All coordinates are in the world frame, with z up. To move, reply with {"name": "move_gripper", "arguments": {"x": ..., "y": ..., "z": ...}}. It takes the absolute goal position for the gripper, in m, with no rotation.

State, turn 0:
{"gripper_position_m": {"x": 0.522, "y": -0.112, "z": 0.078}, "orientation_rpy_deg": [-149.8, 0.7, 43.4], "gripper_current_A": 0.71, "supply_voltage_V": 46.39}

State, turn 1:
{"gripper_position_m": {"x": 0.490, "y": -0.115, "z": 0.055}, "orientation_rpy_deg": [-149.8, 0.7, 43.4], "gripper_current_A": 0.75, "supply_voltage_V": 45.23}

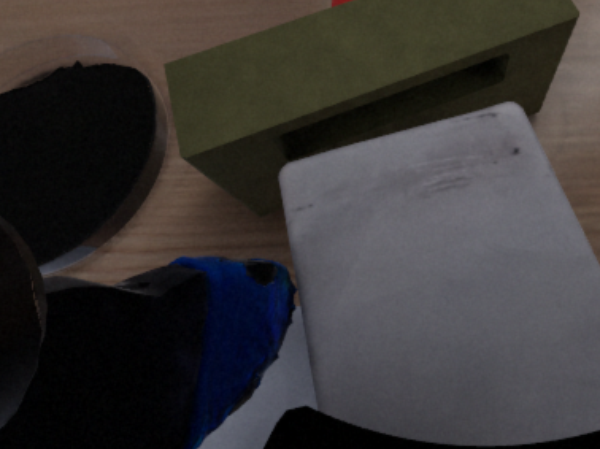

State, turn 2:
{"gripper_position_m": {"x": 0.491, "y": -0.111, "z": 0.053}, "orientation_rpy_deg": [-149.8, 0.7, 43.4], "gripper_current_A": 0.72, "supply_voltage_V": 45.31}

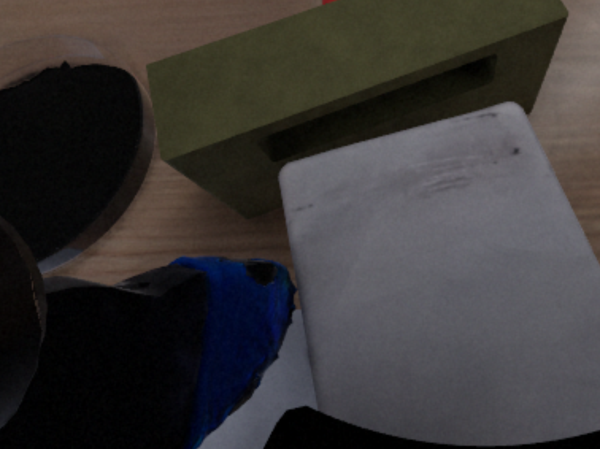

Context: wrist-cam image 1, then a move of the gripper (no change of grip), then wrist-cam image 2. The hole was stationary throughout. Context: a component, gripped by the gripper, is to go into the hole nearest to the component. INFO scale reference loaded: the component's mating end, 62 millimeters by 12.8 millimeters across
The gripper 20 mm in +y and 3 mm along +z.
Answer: {"name": "move_gripper", "arguments": {"x": 0.491, "y": -0.091, "z": 0.056}}
